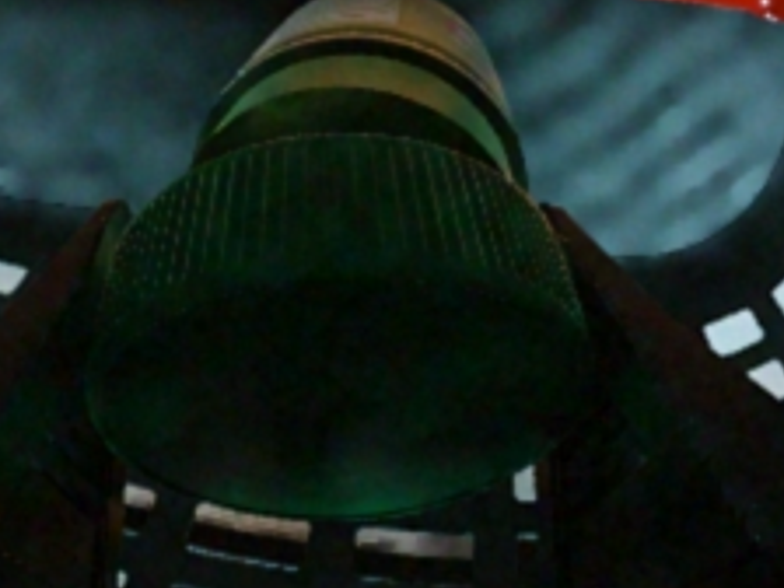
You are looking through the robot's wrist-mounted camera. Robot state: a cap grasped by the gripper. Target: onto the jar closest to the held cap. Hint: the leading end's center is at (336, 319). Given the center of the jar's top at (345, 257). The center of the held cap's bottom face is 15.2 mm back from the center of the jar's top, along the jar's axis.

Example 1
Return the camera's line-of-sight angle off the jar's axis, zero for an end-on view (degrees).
35°
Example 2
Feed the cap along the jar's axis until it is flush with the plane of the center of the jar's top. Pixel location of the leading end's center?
(348, 262)
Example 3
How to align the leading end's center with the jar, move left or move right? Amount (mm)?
left, 1 mm
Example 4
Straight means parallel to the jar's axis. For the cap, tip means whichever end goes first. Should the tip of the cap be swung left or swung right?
It should be swung right.
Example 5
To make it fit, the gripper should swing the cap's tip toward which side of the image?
Right
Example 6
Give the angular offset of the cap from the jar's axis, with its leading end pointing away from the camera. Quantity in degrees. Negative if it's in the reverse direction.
-11
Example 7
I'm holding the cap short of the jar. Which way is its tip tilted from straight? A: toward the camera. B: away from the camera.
A
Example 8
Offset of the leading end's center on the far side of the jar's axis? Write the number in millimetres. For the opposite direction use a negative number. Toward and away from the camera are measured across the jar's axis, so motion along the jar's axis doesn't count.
1
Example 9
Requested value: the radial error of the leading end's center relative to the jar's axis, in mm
1 mm
